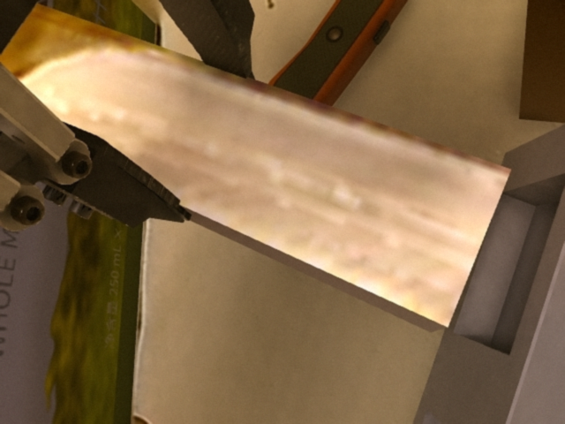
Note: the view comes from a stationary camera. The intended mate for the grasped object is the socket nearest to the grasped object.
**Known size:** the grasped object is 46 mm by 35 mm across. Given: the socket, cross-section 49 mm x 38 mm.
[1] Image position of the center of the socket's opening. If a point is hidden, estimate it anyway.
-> (504, 261)
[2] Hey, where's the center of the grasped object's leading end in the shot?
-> (467, 258)
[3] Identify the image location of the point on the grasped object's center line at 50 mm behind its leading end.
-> (315, 195)
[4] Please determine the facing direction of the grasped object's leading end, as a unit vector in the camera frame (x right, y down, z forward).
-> [0.88, 0.38, -0.27]
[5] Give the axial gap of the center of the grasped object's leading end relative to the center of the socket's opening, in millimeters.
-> 9 mm
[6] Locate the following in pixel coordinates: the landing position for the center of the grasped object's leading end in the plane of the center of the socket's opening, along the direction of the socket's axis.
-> (497, 269)
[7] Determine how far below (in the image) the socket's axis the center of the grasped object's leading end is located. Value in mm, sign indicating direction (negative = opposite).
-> +3
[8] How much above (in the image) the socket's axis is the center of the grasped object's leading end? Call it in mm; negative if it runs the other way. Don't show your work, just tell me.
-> -3
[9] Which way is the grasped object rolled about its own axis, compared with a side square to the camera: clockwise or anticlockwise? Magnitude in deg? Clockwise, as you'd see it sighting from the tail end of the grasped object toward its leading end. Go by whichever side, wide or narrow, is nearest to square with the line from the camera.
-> Anticlockwise, 14.3 degrees
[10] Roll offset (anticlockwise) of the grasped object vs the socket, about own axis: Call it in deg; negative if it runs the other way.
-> +5.6
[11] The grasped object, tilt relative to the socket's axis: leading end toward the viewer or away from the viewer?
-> Toward
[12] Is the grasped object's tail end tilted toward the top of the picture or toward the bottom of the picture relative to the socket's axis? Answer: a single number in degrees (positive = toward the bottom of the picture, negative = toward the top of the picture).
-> -1.4
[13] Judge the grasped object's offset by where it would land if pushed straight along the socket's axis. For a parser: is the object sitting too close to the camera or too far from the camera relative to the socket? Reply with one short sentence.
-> It is too far from the camera.
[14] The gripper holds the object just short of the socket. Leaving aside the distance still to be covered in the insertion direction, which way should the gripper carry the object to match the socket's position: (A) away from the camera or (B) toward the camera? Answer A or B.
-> B
